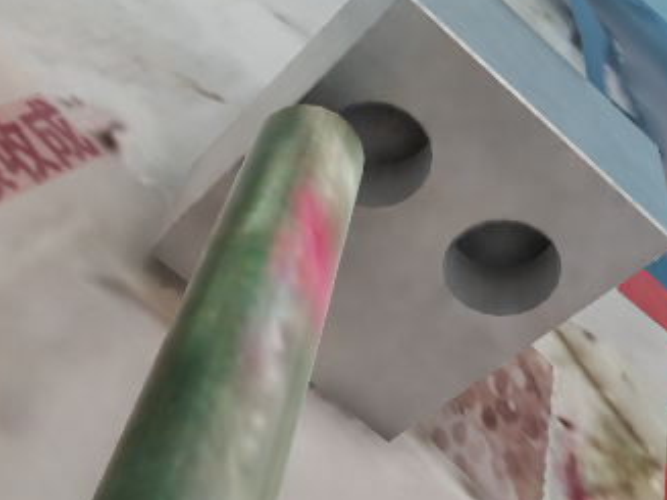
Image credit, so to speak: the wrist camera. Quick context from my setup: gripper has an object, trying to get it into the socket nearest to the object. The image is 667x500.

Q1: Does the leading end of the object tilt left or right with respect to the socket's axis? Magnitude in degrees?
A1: 0 degrees
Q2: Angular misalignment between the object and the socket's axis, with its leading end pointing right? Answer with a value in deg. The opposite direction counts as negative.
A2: 0
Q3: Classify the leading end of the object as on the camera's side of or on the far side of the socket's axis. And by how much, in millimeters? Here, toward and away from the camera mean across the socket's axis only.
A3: camera's side, 1.3 mm
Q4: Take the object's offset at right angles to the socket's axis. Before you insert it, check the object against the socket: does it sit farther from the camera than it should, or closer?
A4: Closer
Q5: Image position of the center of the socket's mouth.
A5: [371, 155]
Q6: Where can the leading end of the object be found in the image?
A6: [307, 155]
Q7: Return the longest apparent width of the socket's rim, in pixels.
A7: 119 px
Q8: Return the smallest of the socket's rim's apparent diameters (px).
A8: 105 px
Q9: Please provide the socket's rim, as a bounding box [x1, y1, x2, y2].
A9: [313, 101, 431, 207]
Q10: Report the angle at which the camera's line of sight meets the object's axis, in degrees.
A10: 28 degrees
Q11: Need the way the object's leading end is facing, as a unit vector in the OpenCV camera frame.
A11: [0.23, -0.54, 0.81]
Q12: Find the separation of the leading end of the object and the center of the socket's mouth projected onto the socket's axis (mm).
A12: 9.1 mm
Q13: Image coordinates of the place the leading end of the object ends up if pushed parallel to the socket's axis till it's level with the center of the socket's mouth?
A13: [314, 134]
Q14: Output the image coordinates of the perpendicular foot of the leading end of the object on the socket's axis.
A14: [366, 177]
